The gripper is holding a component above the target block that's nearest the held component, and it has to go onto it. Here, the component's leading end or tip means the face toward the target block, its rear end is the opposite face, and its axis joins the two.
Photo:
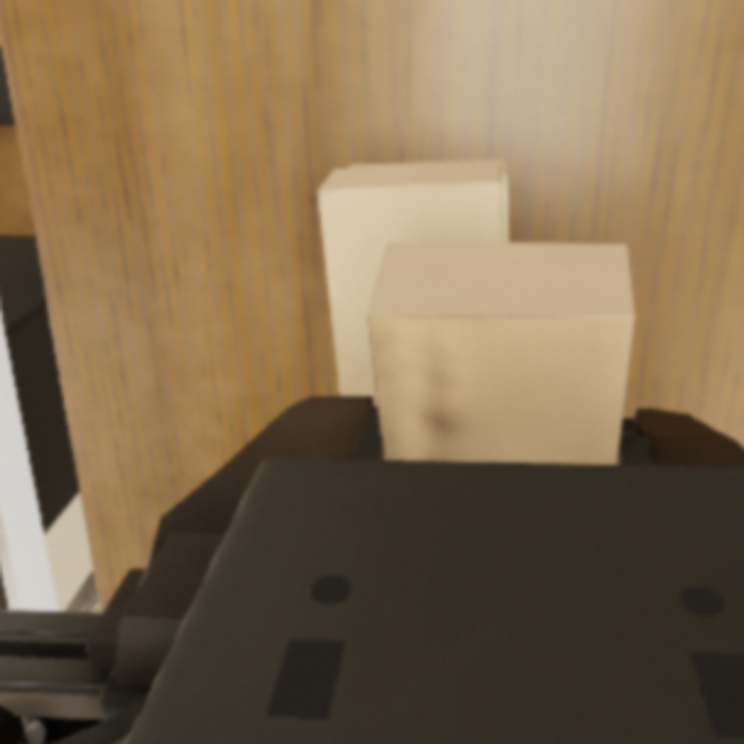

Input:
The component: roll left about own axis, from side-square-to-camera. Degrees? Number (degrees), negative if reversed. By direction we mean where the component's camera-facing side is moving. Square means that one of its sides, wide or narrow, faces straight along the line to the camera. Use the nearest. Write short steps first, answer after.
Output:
Across its leading end, its midline runs from (396, 428) to (603, 432)
Square to the camera, that would run from (396, 428) to (604, 432)
So it's rolled about 0°
=> 0
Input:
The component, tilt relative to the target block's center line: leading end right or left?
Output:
Left
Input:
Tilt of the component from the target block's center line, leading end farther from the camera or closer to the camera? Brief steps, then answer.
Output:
Leading end at (499, 430)
10 mm back along its center line: (498, 483)
If it were straight, that would be at (499, 467)
The difference has a component of 17.9 px farther from the camera
At about 6.76 px/mm, that's 17.9 / 6.76 = 2.6 mm
Its rear end leans asin(2.6 / 10) = 15° that way, so its leading end points closer to the camera
=> Closer
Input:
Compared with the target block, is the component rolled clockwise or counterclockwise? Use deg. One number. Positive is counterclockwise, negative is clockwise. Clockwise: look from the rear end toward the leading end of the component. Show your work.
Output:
Across its leading end, its midline runs from (396, 428) to (603, 432)
Matched to the target block, that would run from (397, 431) to (604, 429)
So it's rolled about 2° clockwise
=> -2
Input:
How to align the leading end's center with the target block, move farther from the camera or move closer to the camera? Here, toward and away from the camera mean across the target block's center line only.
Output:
Farther
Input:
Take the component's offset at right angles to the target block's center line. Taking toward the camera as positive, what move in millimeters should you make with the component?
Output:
-4.9 mm
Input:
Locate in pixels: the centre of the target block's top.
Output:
(419, 359)
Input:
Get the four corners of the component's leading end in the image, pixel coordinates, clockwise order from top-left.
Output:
(382, 240), (627, 241), (586, 572), (407, 566)
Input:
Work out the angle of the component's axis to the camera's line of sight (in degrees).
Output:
43°
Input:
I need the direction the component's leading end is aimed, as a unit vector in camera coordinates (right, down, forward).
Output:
[0.07, -0.63, 0.77]
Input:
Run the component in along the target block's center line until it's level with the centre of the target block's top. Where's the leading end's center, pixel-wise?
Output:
(499, 342)
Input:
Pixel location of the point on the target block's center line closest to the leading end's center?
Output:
(400, 450)
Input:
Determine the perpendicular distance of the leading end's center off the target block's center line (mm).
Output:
14.2 mm
